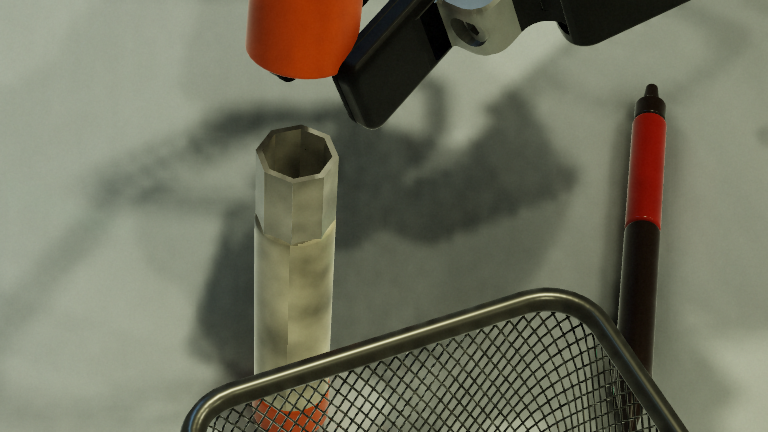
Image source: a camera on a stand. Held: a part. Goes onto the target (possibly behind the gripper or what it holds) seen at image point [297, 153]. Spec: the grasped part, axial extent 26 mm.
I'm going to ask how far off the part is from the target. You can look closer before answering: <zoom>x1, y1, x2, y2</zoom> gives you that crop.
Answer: <zoom>120, 0, 500, 380</zoom>
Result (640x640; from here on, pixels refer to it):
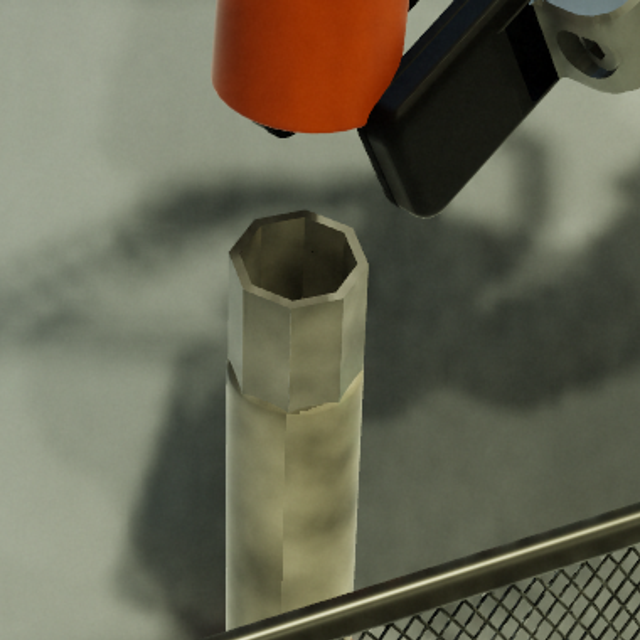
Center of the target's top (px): (298, 257)
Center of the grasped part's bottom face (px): (304, 87)
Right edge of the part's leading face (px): (398, 95)
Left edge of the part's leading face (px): (209, 79)
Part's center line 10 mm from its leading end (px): (310, 19)
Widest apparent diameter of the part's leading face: 189 px
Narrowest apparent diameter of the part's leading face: 97 px
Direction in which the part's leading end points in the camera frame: [-0.11, 0.81, 0.58]
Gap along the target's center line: 36 mm
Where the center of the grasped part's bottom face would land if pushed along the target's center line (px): (298, 282)

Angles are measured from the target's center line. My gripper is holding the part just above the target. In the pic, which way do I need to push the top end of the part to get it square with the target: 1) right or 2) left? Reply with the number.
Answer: 2

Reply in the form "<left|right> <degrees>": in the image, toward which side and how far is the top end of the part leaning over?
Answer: right 3

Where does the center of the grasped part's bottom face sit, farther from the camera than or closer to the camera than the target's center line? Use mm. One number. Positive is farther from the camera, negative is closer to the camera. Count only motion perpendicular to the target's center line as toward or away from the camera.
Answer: -5

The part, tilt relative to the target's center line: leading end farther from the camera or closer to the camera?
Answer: Closer

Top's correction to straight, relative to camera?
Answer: 12° toward the camera.

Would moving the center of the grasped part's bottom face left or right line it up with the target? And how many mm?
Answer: 0 mm
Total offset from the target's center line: 5 mm
